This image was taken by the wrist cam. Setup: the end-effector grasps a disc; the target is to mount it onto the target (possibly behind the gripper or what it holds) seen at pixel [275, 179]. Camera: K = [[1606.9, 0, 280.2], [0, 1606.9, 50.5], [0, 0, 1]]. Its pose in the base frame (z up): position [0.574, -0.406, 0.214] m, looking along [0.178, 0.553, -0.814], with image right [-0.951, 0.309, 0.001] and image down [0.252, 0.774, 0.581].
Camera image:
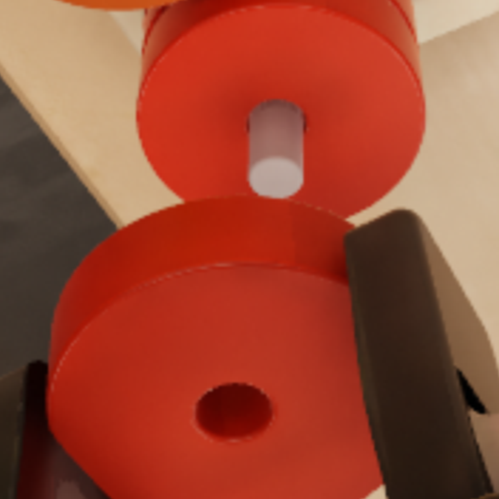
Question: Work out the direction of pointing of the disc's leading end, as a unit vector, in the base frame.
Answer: [0.07, 0.02, -1.00]

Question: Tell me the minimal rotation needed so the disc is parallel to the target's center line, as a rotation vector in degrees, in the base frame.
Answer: [-1, 4, 0]

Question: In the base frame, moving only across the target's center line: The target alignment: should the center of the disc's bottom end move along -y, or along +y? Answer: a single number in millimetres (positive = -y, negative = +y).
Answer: -9.5

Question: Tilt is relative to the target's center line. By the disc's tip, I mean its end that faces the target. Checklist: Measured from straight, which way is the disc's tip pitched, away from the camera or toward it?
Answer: The tip is pitched 3° away from the camera.

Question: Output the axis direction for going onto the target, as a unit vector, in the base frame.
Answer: [0.00, 0.00, -1.00]

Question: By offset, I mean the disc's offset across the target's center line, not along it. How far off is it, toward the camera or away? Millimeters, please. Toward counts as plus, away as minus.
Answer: +8.7 mm

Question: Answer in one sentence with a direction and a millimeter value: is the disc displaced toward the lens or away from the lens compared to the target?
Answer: It is displaced 8.7 mm toward the lens.

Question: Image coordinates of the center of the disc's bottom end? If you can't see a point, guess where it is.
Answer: (235, 336)

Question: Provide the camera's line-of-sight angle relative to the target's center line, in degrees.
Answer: 40°

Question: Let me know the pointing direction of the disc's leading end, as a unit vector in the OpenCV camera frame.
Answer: [-0.06, -0.54, 0.84]

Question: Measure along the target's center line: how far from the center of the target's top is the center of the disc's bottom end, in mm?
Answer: 35.0 mm

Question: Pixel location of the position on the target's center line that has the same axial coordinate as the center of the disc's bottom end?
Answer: (274, 396)

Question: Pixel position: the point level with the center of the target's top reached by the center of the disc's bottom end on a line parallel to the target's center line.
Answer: (241, 123)
